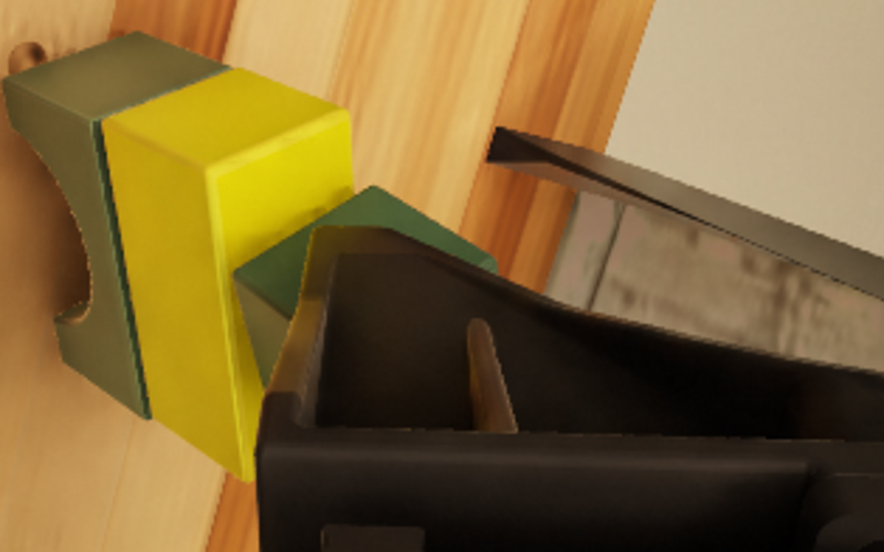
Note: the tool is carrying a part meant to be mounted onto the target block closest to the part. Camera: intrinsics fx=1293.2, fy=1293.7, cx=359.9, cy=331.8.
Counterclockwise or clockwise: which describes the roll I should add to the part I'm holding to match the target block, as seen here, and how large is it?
Clockwise, 10°.
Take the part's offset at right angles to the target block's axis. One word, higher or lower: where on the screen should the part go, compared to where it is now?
lower
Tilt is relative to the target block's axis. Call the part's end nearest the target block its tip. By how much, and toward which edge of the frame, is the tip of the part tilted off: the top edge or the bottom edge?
6° toward the top edge
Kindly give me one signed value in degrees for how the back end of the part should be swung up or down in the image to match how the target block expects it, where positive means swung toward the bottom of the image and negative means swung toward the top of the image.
-6°
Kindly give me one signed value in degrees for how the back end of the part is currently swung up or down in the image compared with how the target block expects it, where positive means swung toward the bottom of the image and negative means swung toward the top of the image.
+6°
